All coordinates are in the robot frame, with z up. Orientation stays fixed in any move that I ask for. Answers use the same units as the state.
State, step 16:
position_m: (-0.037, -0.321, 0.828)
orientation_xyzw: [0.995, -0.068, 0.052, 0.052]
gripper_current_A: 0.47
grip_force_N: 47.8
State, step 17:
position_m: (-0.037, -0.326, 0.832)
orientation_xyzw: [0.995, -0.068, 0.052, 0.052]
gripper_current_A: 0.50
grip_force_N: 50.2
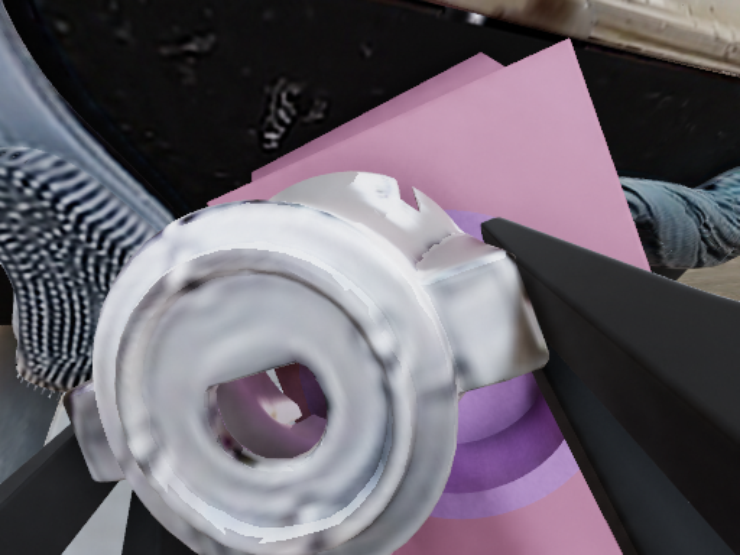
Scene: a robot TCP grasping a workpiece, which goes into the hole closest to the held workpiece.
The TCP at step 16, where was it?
(-0.037, -0.321, 0.828)
